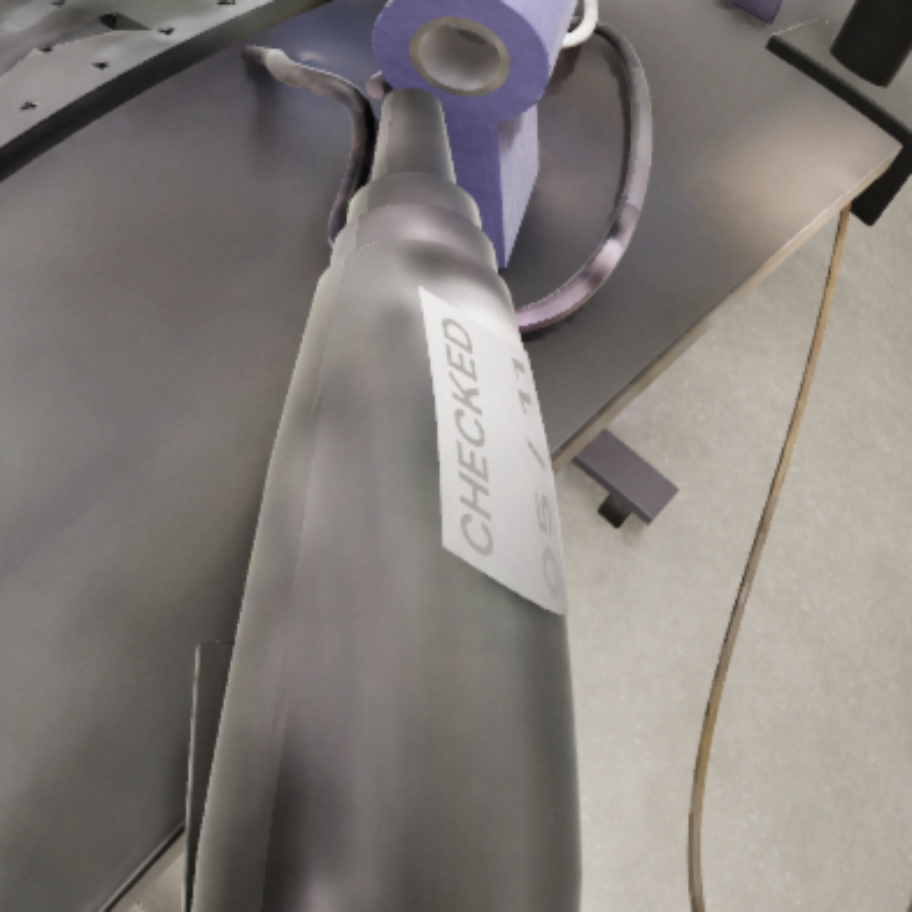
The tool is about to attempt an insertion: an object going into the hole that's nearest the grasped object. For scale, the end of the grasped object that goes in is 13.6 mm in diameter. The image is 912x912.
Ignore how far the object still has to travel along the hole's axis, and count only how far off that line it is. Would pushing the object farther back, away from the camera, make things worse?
Yes

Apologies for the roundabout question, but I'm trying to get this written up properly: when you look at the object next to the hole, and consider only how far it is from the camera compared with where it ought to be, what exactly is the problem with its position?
It's too far from the camera

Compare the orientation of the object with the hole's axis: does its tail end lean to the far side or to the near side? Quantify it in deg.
1.7 deg to the far side

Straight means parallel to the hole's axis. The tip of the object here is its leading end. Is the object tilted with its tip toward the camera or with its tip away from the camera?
It's tilted 1.7° with its tip toward the camera.

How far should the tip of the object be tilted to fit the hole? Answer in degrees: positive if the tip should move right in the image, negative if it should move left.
+16.1°

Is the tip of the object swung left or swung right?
It's swung left.
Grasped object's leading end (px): (412, 107)
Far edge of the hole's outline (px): (443, 84)
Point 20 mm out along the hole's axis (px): (435, 102)
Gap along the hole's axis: 2.3 cm
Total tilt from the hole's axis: 16.1 deg
